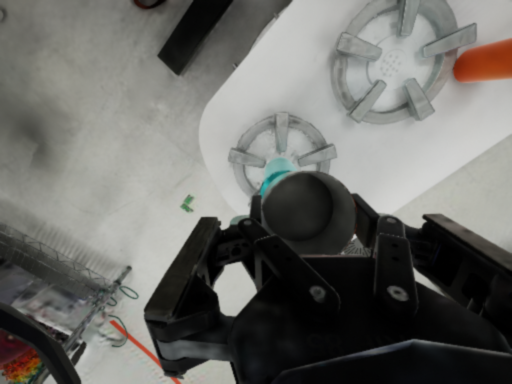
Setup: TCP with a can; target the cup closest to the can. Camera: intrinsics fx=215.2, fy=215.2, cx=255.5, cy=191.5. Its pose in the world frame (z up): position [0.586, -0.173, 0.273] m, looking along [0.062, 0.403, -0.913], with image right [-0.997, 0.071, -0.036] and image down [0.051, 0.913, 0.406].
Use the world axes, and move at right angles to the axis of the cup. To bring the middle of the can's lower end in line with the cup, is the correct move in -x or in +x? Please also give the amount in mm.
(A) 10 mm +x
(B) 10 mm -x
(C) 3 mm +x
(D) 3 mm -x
A

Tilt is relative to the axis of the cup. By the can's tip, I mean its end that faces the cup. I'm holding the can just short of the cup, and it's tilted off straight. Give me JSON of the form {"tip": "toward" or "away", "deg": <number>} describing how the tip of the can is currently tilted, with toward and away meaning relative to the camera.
{"tip": "away", "deg": 18}

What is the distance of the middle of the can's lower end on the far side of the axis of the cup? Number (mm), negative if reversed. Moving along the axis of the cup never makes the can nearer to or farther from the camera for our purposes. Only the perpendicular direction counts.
9

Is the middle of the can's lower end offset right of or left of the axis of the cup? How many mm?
Right, 8 mm

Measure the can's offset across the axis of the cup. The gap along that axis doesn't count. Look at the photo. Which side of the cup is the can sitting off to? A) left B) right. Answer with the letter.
B

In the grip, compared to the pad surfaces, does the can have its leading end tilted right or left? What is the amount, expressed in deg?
0 degrees

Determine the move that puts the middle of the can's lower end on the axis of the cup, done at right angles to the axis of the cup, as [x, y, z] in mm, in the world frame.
[9.8, -6.8, 0.0]

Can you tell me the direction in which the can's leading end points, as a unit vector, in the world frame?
[0.01, 0.32, -0.95]

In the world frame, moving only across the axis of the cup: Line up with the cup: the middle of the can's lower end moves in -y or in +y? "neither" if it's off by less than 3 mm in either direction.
-y

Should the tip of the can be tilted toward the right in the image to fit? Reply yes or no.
yes

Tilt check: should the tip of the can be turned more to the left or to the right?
right

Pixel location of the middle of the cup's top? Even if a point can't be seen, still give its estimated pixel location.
(284, 194)

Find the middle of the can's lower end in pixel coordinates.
(296, 206)

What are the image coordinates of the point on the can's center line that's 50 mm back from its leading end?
(306, 217)

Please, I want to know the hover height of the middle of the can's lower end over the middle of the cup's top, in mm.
13 mm

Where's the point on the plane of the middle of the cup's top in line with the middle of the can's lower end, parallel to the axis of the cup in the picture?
(294, 200)

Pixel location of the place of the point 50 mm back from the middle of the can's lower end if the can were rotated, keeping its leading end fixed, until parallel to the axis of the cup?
(306, 238)
